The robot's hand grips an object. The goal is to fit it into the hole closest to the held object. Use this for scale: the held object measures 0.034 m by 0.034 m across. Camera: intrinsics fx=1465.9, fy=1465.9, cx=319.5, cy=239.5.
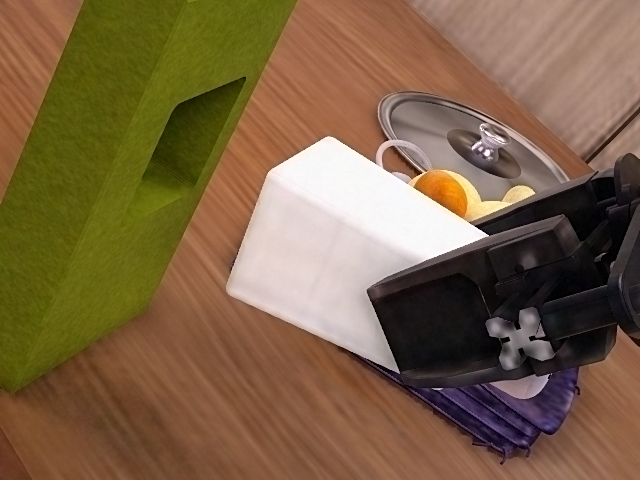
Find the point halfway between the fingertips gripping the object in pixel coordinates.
(404, 314)
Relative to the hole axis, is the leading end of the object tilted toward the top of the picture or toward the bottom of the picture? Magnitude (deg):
down, 6°
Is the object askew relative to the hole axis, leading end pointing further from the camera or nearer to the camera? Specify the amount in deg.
further, 2°
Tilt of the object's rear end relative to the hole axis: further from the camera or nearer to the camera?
nearer
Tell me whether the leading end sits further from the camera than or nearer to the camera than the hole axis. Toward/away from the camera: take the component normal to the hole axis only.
further
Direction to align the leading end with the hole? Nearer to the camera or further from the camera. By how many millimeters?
nearer, 6.4 mm
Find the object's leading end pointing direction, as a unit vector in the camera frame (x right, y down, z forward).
[-0.85, -0.46, 0.24]
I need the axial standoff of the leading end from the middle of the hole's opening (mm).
24.7 mm
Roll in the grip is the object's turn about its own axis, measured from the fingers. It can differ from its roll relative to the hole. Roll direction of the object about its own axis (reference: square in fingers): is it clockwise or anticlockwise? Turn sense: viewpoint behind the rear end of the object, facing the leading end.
anticlockwise
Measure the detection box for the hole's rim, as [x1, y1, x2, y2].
[117, 74, 248, 230]
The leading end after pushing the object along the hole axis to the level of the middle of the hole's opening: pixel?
(192, 153)
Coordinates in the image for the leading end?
(275, 211)
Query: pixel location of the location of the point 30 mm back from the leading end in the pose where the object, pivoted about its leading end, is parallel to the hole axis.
(379, 283)
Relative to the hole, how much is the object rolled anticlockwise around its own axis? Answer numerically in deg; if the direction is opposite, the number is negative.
0
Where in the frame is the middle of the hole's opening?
(184, 151)
